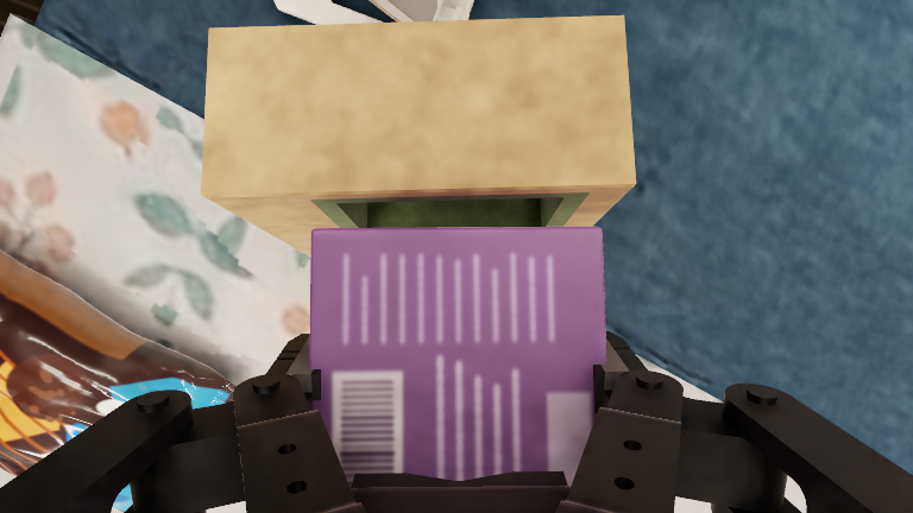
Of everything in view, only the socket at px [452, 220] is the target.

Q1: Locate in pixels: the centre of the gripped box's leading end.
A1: (455, 240)
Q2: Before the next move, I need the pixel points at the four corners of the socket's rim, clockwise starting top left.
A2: (335, 203), (564, 197), (541, 232), (367, 237)
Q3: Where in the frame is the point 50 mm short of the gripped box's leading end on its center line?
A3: (457, 444)
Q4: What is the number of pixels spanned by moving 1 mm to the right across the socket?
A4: 3.2
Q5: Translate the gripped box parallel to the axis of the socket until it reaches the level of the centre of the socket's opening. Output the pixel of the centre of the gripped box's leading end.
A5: (454, 190)
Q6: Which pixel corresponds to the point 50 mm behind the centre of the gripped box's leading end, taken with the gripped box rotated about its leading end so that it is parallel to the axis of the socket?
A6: (459, 446)
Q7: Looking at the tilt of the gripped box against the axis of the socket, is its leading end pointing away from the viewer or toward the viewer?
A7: toward
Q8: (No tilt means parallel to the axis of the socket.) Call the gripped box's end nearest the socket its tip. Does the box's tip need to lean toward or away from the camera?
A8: It needs to lean away from the camera.
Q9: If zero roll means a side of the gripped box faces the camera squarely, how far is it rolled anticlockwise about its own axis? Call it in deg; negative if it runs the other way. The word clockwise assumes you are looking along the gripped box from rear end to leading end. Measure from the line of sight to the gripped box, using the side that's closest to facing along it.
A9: -1.3
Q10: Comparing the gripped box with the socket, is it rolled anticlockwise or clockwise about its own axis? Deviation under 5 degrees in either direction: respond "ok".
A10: ok
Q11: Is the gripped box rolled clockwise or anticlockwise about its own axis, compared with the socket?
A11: clockwise
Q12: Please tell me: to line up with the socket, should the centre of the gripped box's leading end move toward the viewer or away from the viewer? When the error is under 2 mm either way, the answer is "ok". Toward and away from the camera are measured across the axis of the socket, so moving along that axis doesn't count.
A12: away
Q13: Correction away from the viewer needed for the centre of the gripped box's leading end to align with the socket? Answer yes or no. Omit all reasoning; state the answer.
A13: yes
